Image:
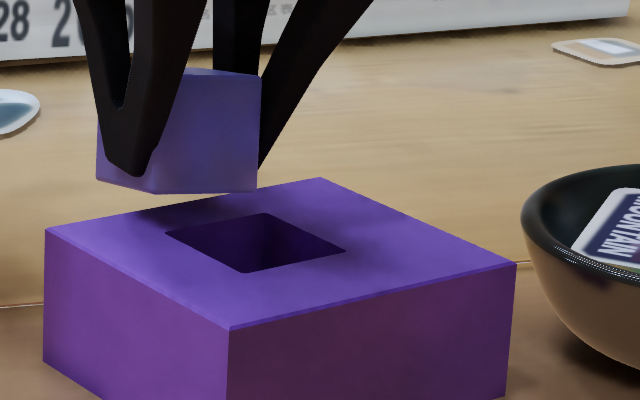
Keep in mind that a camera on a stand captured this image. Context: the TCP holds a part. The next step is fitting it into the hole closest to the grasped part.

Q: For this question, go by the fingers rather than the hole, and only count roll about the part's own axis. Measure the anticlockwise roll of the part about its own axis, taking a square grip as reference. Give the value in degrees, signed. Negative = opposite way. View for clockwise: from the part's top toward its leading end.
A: -2

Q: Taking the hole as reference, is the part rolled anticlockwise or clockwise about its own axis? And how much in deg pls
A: 6 deg clockwise

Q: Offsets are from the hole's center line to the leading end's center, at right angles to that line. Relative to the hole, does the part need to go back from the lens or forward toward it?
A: Forward toward the lens, 21 mm.

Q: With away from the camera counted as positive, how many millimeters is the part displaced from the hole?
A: 21 mm

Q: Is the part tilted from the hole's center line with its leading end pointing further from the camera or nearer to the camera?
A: Nearer

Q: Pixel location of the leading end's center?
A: (175,187)

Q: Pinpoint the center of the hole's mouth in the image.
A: (255,241)

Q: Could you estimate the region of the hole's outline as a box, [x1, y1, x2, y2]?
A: [162, 212, 348, 274]

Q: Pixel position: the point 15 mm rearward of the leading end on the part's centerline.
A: (177,123)

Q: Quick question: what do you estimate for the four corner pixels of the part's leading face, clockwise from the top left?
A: (93,180), (195,179), (258,193), (152,195)

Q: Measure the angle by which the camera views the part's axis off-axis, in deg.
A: 84

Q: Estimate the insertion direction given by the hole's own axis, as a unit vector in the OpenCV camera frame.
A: [-0.06, 0.95, 0.31]

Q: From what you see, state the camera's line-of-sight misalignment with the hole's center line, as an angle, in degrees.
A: 71

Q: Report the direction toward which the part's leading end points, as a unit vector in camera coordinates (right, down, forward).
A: [-0.05, 0.99, 0.11]

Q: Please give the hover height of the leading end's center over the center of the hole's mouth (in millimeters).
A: 5

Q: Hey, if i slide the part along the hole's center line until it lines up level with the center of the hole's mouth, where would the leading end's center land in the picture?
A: (174,208)
